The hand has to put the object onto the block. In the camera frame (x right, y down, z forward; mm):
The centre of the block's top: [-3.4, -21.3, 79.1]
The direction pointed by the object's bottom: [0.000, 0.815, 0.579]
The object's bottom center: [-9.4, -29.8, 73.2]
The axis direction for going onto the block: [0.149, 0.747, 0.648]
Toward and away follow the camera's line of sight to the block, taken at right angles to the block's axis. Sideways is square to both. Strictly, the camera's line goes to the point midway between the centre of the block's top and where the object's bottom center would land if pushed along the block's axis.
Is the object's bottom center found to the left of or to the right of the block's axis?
left
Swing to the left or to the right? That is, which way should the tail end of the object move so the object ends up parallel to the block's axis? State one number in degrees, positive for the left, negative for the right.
9
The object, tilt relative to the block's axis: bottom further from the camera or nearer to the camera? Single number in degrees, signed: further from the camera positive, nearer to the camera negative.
-4
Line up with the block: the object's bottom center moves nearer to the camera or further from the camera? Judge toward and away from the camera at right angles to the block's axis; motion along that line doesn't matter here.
nearer
